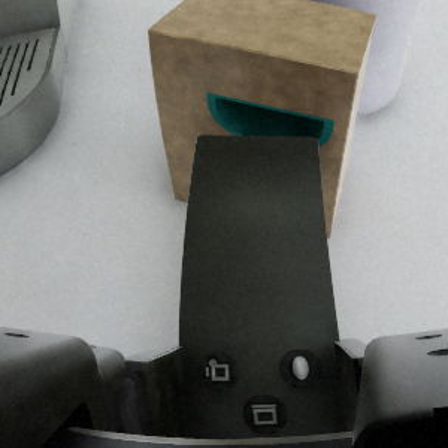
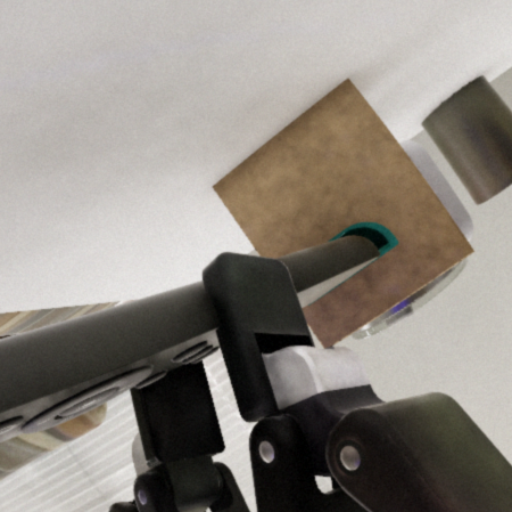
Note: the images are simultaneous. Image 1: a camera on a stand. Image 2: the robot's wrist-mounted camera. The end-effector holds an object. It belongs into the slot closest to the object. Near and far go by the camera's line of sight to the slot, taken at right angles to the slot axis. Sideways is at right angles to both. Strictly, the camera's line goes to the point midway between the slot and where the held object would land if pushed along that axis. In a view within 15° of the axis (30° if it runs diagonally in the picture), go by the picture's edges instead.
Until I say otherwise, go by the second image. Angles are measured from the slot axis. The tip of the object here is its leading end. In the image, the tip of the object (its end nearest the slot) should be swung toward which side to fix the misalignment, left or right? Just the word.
left
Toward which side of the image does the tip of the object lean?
Right
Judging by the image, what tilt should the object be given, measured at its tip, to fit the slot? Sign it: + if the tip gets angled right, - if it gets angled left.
-18°
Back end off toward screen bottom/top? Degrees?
Toward screen bottom, 3°
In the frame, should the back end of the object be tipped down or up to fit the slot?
up
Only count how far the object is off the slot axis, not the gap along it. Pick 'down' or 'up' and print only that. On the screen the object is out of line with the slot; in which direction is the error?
down
